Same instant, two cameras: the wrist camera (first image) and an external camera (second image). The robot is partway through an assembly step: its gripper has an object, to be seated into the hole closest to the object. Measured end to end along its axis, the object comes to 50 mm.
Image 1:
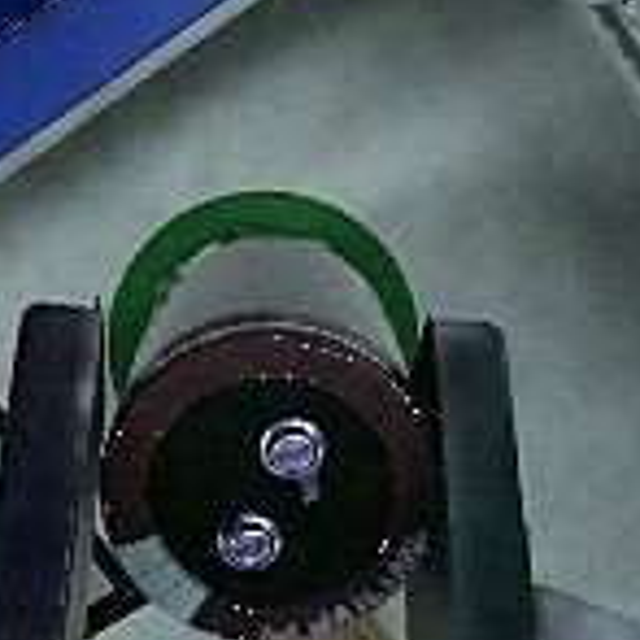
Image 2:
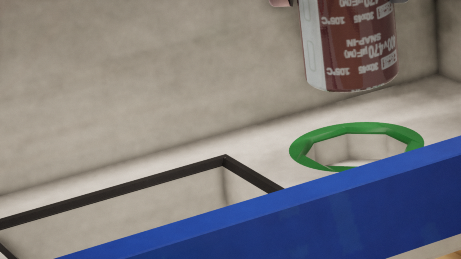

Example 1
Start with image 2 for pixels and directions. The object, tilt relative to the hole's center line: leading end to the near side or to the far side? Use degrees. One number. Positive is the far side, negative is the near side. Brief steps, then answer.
If it were straight, the object would be seen about 71° from end-on
It's seen about 69° from end-on
Its rear end leans 71 - 69 = 2° to the near side, so its leading end points to the far side
=> 2
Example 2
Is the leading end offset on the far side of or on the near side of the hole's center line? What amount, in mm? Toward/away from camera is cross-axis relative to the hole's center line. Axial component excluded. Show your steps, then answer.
Image 2: leading end at (352, 76), hole at (356, 146)
Image 1: leading end at (268, 356), hole at (263, 345)
Let g be the gap along the axis, d the offset away from image 2's camera, and s the offset to the right in image 2
s ≈ 0.3 mm
In image 2 it looks 22.5 mm out along the axis: 0.93 g + 0.37 d = 22.5
In image 1 it looks 1.4 mm out along the axis: 0.23 g - 0.97 d + 0.05 s = 1.4
Solving: g = 22.6 mm, d = 3.9 mm
=> 3.9 mm to the far side
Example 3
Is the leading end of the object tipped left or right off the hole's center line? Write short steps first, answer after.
Leading end at (352, 76)
20 mm back along its center line: (346, 18)
If it were straight, that would be at (348, 17)
The difference has a component of 1.7 px left
At about 3.15 px/mm, that's 1.7 / 3.15 = 0.5 mm
Its rear end leans asin(0.5 / 20) = 1° that way, so its leading end points right
=> Right
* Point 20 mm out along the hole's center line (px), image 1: (266, 382)
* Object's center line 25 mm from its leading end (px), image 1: (269, 421)
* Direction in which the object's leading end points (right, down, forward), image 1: [0.02, -0.06, 1.00]
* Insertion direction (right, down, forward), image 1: [-0.01, -0.03, 1.00]
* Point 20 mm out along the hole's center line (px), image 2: (352, 88)
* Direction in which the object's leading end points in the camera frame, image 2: [0.12, 0.92, 0.38]
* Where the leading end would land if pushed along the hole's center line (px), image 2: (356, 141)
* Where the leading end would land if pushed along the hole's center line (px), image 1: (263, 317)
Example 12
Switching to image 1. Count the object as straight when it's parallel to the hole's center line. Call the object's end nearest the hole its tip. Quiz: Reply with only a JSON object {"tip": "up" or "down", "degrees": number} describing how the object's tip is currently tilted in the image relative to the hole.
{"tip": "up", "degrees": 2}
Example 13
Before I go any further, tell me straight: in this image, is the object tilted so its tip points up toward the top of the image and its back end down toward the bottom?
Yes
